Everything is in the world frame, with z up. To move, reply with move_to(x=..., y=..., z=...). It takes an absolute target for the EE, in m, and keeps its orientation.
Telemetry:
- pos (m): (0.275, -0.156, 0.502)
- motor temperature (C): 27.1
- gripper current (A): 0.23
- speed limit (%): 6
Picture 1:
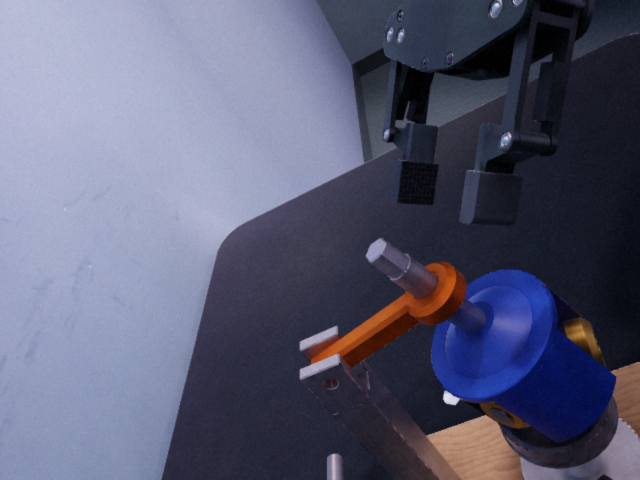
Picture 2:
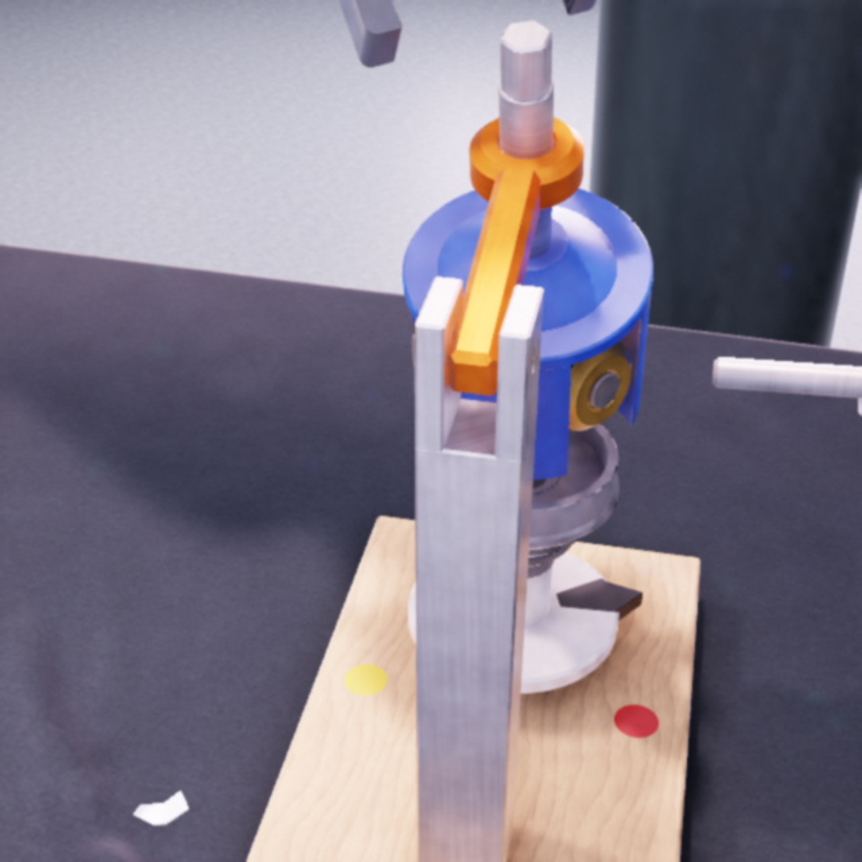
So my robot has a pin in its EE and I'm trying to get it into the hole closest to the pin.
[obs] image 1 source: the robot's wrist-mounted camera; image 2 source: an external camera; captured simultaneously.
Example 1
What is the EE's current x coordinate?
0.275
